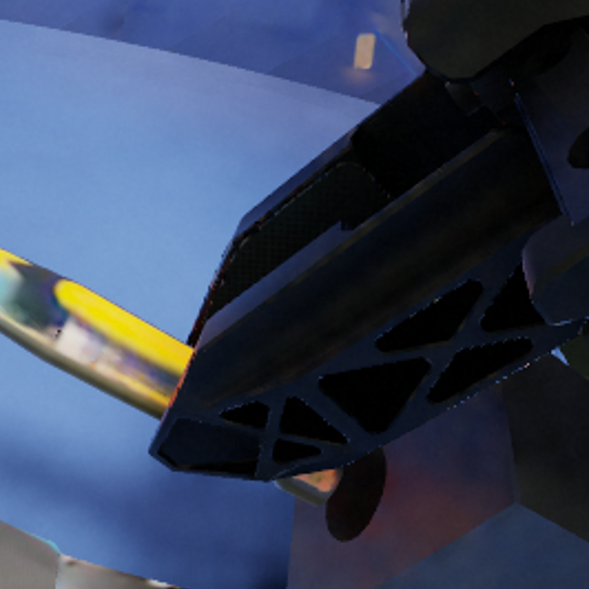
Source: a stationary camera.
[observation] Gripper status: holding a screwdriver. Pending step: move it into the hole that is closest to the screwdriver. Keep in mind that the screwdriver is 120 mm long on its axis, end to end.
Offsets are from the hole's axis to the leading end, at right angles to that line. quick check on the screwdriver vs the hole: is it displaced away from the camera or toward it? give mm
toward the camera, 1.8 mm
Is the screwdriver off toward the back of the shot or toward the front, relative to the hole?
Toward the front
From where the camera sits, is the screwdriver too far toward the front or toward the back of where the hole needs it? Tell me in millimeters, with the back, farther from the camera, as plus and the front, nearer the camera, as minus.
-1.8 mm
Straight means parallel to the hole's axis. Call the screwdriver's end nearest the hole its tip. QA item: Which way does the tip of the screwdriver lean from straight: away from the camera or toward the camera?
The tip leans 2.3° toward the camera.
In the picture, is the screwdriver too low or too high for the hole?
It's too high in the picture.
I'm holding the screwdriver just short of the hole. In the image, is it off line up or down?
up
